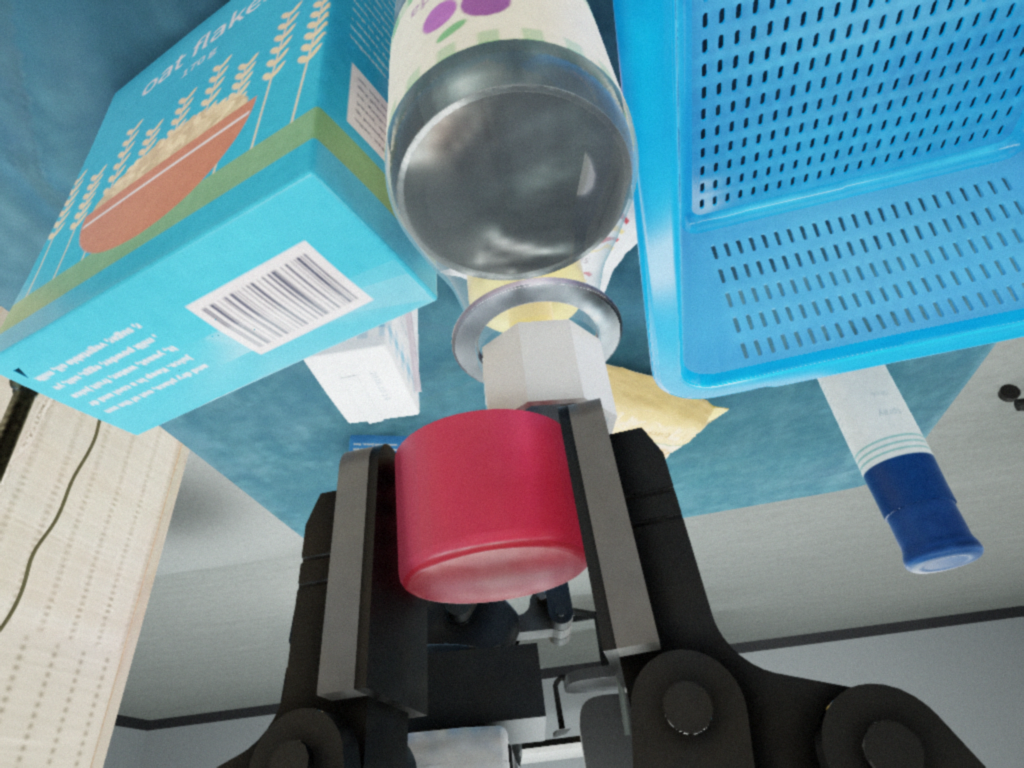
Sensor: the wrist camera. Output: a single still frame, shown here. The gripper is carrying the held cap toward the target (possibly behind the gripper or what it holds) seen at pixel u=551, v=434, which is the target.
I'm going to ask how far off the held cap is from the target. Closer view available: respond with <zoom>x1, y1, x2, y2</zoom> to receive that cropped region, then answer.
<zoom>210, 120, 700, 610</zoom>
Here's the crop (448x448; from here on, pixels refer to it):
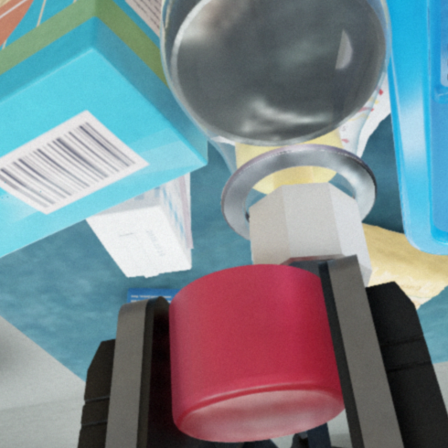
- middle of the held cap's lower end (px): (250, 306)
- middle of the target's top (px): (312, 287)
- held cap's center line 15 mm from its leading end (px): (259, 384)
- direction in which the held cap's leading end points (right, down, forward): [-0.13, -0.83, 0.55]
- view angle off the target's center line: 60 degrees
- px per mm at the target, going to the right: 5.1
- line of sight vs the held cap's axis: 63 degrees
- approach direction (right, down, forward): [-0.09, -0.82, 0.57]
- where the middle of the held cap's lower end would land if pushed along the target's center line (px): (248, 281)
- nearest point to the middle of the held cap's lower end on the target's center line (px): (315, 311)

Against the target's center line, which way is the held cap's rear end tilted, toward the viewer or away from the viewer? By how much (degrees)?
away, 1 degree

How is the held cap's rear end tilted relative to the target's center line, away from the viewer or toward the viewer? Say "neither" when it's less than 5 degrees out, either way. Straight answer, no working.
neither

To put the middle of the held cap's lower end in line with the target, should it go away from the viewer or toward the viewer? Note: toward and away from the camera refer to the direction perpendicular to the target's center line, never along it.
away

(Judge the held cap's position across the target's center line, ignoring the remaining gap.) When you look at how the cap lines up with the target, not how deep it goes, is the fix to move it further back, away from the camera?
Yes

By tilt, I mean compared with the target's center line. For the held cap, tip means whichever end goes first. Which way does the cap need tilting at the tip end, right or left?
Right

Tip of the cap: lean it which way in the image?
Right
